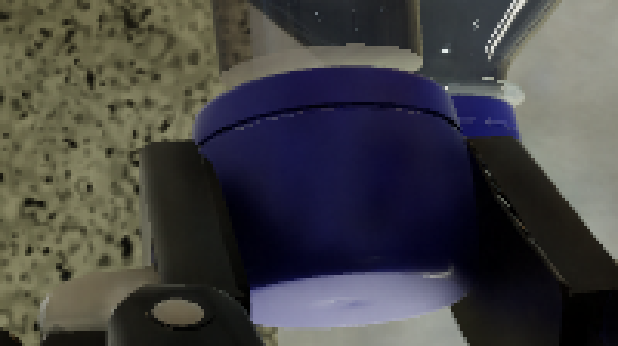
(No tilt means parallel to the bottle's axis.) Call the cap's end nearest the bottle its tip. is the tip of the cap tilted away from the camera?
yes
